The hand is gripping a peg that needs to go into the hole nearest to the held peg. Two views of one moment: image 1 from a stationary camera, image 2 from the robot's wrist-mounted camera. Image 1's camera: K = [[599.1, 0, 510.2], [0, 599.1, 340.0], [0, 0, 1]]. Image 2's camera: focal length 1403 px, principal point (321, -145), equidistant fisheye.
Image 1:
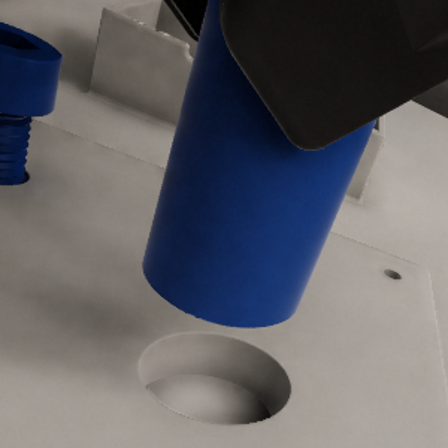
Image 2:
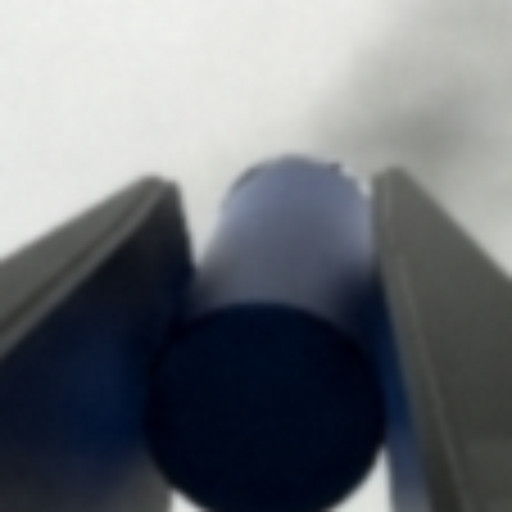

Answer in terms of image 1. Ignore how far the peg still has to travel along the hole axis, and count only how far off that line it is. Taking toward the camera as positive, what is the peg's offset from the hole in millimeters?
1.7 mm

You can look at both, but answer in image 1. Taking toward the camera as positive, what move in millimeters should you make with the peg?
-1.7 mm

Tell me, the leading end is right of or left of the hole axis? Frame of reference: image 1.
Left

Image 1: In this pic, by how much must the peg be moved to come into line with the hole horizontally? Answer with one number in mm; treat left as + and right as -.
-2.5 mm

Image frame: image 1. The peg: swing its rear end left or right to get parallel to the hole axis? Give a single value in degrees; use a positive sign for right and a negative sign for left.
-1

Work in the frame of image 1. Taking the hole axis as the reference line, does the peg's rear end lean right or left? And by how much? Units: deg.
1° right

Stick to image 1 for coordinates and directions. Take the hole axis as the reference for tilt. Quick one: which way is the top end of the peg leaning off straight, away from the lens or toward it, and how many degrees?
Toward the lens, 3°

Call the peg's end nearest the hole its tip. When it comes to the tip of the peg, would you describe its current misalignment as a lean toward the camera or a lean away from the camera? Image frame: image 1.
Away

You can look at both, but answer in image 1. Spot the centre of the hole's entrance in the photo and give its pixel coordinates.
(219, 374)

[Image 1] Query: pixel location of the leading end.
(225, 283)

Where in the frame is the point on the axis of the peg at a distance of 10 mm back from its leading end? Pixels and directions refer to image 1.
(250, 207)

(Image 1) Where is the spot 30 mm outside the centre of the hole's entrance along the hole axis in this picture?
(294, 155)

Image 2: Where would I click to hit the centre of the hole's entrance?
(299, 231)

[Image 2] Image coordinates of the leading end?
(300, 238)

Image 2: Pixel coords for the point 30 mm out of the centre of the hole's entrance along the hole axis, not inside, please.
(302, 319)

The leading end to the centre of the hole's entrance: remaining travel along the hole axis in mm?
13.8 mm

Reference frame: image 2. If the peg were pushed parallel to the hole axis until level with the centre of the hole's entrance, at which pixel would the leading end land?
(299, 204)

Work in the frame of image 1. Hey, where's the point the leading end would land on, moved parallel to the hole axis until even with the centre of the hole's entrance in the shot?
(194, 377)

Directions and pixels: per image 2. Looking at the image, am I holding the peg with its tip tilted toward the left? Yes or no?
No
